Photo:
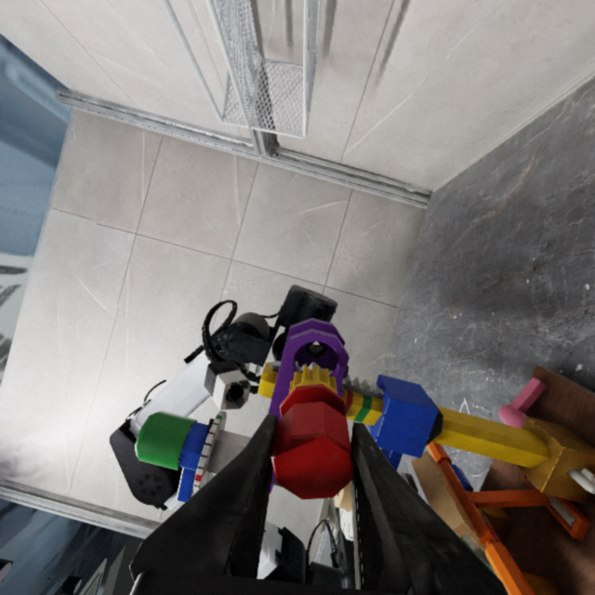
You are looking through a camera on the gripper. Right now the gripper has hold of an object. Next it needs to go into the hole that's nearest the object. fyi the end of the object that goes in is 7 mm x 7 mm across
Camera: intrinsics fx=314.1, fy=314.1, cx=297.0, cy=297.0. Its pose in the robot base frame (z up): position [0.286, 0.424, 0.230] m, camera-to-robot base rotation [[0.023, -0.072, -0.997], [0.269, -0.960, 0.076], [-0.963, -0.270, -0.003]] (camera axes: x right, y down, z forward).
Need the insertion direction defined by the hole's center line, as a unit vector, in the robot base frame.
[-0.96, 0.26, 0.00]

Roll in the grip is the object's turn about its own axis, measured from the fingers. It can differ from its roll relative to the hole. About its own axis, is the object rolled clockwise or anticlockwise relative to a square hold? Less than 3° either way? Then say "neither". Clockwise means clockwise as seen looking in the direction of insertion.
Clockwise

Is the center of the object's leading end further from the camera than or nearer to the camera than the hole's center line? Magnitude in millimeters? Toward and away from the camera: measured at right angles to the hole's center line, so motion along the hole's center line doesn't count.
4.3 mm further

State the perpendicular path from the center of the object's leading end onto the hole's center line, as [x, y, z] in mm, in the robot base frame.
[1.2, 4.5, -0.5]

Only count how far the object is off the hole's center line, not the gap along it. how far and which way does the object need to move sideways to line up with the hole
1.8 mm right

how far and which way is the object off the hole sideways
1.8 mm left

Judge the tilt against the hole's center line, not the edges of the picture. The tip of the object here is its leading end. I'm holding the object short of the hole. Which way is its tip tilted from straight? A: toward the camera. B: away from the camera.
A

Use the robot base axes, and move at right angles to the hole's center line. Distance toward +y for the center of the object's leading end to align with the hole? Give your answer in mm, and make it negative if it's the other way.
4.5

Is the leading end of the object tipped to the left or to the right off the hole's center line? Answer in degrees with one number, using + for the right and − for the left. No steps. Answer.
0

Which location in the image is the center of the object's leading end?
x=313, y=365

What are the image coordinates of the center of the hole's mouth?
x=316, y=348

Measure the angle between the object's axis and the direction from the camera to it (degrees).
29

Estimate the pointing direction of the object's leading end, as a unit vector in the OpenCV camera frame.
[0.05, -0.28, 0.96]

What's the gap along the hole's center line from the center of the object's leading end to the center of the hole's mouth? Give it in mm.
22.0 mm

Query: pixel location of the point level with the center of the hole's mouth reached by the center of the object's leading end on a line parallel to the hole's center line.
x=313, y=353
